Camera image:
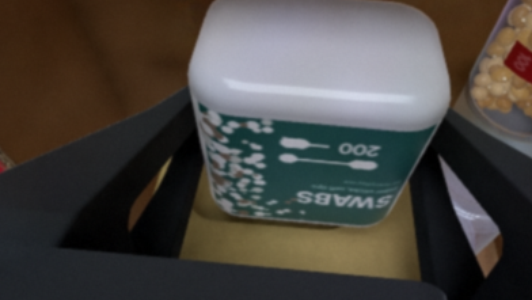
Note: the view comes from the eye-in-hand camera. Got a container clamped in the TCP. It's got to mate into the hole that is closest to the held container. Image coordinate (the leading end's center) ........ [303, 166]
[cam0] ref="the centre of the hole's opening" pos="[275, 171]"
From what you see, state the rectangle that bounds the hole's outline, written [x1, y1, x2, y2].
[187, 123, 359, 229]
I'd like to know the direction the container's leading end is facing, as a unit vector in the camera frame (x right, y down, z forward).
[-0.07, 0.66, 0.75]
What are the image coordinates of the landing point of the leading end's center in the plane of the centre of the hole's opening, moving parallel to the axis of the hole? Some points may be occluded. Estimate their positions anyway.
[302, 180]
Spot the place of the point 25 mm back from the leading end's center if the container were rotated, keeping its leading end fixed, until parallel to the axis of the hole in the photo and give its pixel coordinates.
[304, 127]
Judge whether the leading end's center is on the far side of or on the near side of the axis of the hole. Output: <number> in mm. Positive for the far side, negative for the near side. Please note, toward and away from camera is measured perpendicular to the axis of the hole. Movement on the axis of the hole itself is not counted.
-4.0
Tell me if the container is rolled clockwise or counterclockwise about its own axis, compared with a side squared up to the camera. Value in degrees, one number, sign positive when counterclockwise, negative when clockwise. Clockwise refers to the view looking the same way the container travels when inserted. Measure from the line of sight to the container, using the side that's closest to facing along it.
5
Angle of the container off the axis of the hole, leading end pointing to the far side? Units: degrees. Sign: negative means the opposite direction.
-1
